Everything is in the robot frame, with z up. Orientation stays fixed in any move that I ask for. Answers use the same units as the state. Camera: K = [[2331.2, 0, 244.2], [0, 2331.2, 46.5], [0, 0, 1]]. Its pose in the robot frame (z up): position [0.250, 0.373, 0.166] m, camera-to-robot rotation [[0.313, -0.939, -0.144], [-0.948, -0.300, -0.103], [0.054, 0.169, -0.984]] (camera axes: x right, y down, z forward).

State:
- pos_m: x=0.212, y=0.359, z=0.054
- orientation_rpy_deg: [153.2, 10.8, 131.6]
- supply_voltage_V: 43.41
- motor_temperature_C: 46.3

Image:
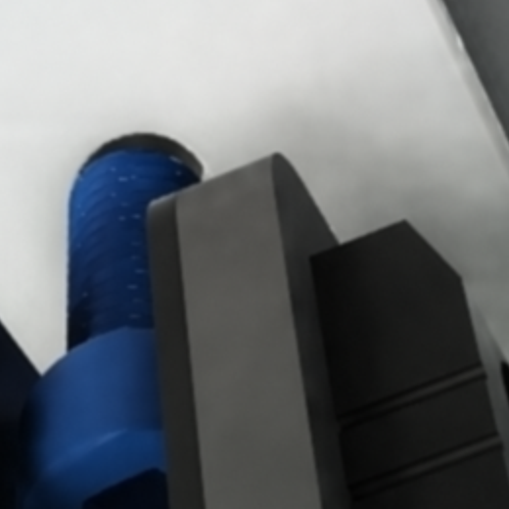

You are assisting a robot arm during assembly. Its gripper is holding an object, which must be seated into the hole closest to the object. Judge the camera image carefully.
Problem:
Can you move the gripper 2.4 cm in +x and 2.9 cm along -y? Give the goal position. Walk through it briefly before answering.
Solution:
Now at x=0.212, y=0.359, z=0.054
Move by x=0.024, y=-0.029, z=0.000
x: 0.212 + 0.024 = 0.236
y: 0.359 - 0.029 = 0.330
z: 0.054 + 0.000 = 0.054
Final answer: x=0.236, y=0.330, z=0.054

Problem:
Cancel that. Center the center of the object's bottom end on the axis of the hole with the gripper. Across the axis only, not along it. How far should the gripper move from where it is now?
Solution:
x=-0.003, y=-0.001, z=0.000

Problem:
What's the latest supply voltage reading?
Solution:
43.41 V
